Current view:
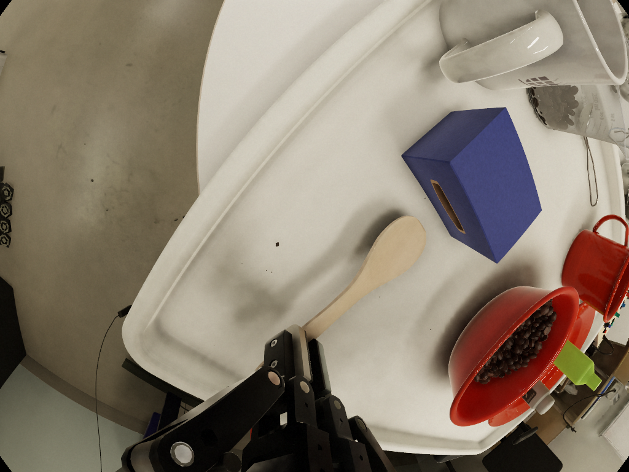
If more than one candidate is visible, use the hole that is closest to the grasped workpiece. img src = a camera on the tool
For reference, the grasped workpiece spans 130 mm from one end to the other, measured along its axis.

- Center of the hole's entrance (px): (447, 207)
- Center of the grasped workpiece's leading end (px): (421, 224)
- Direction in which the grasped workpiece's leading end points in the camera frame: [0.72, -0.69, 0.02]
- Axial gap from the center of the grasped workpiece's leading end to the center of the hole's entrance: 18 mm
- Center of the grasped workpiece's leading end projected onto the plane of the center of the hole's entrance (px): (442, 204)

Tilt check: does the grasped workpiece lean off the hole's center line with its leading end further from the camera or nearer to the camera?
Further

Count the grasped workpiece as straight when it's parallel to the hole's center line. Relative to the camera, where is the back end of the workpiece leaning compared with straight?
Toward the camera

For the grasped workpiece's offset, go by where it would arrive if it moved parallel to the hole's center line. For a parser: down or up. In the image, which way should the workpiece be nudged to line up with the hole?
down

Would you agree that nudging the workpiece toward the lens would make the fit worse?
No

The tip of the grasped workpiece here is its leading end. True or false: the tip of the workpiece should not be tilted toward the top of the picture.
True

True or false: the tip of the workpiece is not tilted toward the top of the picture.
False
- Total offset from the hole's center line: 5 mm
